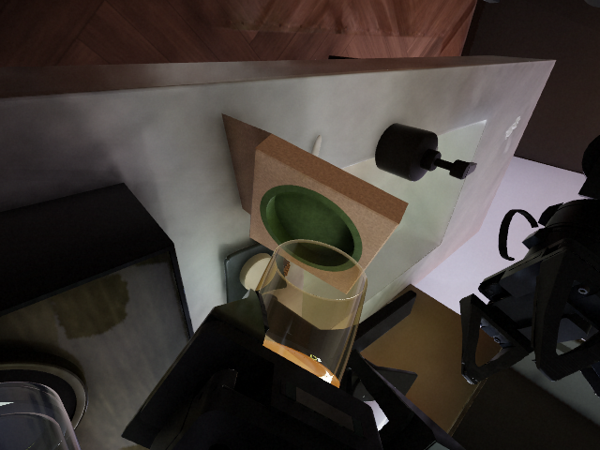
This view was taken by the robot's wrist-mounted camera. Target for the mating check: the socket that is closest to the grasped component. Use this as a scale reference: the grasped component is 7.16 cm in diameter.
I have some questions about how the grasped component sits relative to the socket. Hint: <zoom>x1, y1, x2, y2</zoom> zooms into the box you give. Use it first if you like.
<zoom>230, 160, 480, 410</zoom>
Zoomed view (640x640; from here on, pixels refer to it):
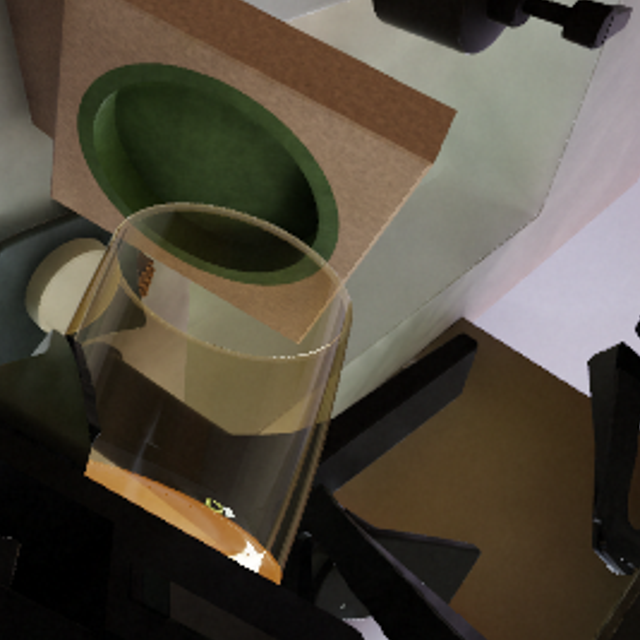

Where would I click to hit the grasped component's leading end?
[226, 287]

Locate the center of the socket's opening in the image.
[199, 184]

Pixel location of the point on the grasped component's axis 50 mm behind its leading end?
[167, 453]

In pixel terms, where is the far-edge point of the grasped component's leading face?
[190, 337]

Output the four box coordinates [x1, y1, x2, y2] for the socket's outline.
[93, 81, 318, 272]

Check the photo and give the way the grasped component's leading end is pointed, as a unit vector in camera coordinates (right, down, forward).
[0.33, -0.70, 0.64]

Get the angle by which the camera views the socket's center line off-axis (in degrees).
54.4°

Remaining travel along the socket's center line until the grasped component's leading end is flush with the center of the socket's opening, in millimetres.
15.9 mm

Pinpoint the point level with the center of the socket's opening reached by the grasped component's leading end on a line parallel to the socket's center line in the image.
[250, 247]

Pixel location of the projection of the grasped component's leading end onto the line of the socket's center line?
[172, 223]

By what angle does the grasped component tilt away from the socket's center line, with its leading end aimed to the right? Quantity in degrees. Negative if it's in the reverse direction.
-9.0

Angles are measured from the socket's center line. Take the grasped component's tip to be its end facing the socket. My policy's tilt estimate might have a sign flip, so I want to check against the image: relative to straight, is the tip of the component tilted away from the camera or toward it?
The tip is tilted away from the camera.

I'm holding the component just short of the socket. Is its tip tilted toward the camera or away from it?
Away from the camera.

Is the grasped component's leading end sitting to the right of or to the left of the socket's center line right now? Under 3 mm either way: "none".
Right

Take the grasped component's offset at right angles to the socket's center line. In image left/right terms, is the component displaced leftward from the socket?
No

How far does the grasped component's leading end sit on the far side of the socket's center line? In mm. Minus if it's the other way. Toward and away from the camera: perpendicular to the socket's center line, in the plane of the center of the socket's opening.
12.6

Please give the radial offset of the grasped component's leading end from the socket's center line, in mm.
25.8 mm
